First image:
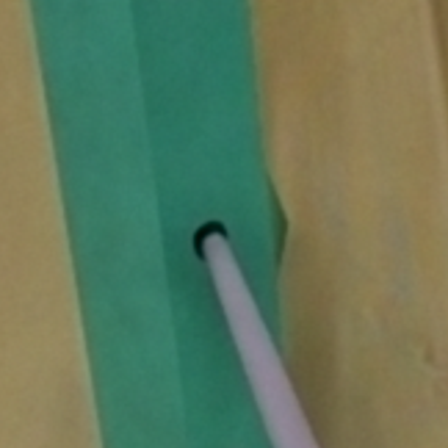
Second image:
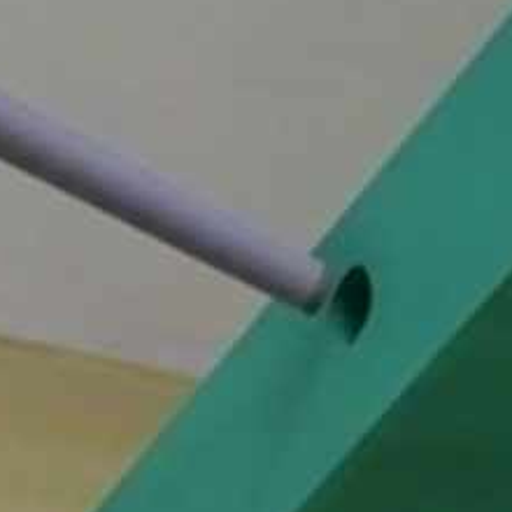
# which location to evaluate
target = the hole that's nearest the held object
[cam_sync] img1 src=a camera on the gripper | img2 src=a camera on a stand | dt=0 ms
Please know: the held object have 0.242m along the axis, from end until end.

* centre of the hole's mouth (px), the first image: (210, 240)
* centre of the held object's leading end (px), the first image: (214, 244)
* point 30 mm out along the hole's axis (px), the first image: (314, 293)
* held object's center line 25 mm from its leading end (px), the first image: (242, 315)
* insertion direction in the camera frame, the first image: [-0.49, -0.39, 0.78]
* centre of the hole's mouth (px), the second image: (349, 308)
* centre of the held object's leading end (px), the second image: (325, 294)
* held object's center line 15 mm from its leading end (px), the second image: (147, 201)
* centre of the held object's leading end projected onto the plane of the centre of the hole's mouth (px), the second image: (349, 301)
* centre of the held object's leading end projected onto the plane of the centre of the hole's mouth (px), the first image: (207, 240)

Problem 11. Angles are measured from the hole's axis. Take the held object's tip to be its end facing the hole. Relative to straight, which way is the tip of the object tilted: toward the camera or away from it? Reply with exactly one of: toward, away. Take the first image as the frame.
away

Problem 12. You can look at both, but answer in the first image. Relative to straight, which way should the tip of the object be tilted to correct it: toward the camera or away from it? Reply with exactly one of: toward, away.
toward

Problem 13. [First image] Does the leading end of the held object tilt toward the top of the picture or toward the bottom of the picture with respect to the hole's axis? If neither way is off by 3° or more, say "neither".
up
